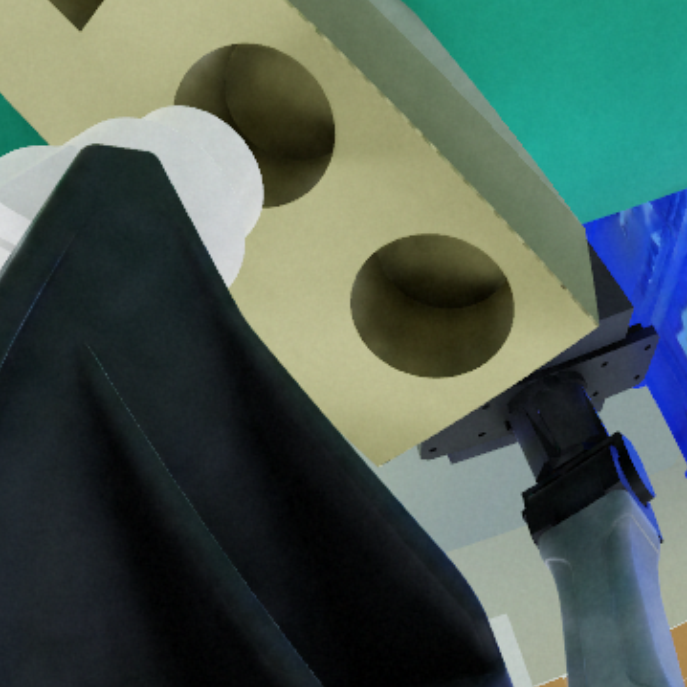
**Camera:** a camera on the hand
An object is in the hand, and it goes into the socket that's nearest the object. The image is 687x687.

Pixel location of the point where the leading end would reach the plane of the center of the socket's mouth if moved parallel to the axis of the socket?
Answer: [243, 134]

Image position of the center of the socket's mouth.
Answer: [250, 128]

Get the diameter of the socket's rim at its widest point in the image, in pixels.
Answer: 172

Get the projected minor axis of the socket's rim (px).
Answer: 154

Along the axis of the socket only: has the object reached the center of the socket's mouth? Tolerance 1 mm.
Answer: no

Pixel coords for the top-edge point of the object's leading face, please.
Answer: [189, 105]

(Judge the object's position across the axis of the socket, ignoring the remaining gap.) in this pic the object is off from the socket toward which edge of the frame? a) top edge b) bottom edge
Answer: b

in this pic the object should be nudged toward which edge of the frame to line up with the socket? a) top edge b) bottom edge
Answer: a

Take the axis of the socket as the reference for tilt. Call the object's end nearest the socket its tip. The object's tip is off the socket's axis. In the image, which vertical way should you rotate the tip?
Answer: Down

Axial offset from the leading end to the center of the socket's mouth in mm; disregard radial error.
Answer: 28 mm

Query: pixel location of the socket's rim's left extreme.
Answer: [172, 118]

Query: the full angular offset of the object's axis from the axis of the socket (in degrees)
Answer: 6
